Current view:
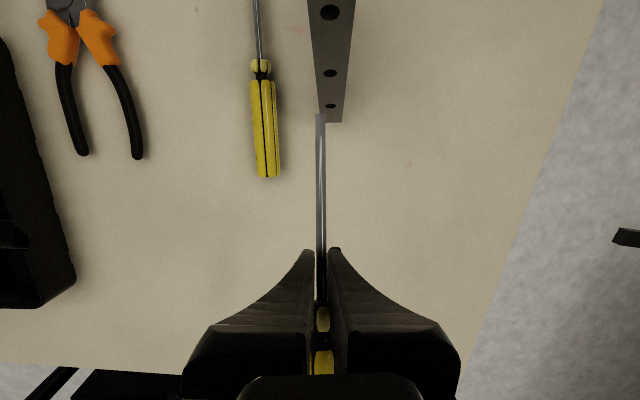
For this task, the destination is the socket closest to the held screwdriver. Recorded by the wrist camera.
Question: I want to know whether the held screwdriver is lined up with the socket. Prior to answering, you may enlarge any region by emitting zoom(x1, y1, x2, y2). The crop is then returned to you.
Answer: zoom(230, 40, 380, 190)
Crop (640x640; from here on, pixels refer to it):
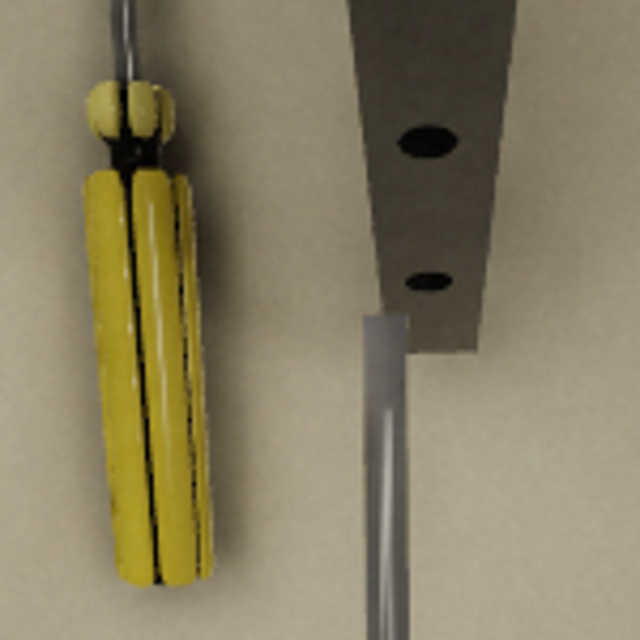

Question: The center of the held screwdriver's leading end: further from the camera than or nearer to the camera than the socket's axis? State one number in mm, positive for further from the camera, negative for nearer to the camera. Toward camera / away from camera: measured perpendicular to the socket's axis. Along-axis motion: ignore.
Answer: 5.1

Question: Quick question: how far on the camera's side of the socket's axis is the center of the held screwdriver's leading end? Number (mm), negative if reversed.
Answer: -5.1

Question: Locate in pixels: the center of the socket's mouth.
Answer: (428, 142)

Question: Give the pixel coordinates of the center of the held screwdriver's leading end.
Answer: (385, 315)

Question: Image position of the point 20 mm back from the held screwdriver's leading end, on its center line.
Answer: (386, 489)

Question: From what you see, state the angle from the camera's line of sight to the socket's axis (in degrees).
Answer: 60

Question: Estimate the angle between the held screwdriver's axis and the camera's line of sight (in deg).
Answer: 69

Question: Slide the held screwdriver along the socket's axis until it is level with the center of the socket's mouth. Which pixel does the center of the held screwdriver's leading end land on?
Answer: (383, 168)

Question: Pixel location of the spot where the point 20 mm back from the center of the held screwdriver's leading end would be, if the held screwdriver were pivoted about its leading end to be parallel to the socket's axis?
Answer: (387, 488)
